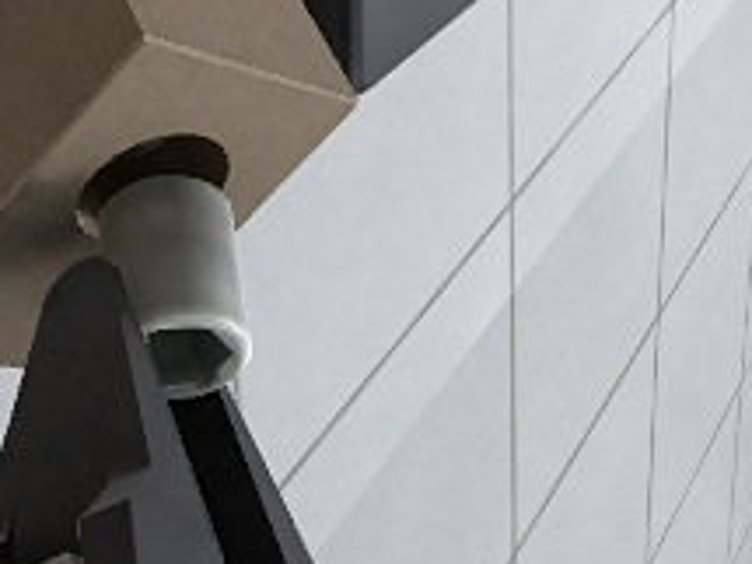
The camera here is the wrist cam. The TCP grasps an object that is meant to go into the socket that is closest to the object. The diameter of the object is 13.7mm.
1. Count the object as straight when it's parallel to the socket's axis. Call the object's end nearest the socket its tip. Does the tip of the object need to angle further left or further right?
Further left
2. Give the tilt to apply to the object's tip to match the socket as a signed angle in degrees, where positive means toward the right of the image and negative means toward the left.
-13.8°
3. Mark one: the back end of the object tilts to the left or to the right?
left
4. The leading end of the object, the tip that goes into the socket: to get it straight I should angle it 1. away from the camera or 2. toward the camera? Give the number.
2
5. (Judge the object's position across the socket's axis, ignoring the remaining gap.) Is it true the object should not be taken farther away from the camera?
Yes
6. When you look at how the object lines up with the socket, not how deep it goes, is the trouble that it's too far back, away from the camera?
Yes
